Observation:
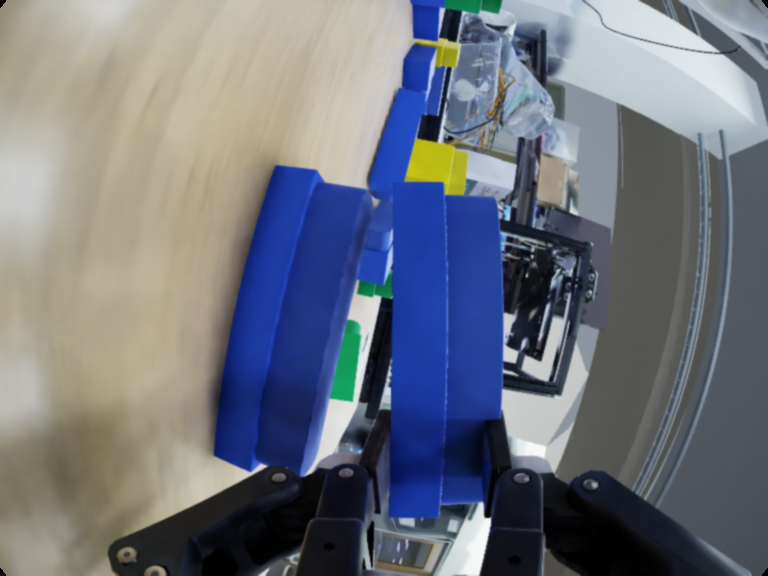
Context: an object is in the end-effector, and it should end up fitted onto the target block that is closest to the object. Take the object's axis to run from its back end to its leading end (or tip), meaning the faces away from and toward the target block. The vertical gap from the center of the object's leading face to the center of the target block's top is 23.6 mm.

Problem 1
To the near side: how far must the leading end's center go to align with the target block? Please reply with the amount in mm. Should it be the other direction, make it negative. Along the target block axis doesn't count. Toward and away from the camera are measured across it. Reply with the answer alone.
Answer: -3
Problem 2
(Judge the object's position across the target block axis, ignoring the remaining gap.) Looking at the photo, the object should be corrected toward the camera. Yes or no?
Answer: No
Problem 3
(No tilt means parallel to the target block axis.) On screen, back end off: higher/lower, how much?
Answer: Higher, 13°
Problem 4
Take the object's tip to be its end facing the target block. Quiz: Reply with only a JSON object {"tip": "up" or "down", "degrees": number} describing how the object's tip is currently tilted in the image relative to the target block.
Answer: {"tip": "down", "degrees": 13}
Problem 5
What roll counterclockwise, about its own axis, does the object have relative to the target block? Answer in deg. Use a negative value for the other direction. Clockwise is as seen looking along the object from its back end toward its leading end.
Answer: -2
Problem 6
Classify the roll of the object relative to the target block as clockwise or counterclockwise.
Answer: Clockwise
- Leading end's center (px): [393, 353]
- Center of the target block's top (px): [336, 339]
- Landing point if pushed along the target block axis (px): [334, 338]
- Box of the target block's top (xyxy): [301, 189, 372, 474]
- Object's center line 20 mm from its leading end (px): [444, 353]
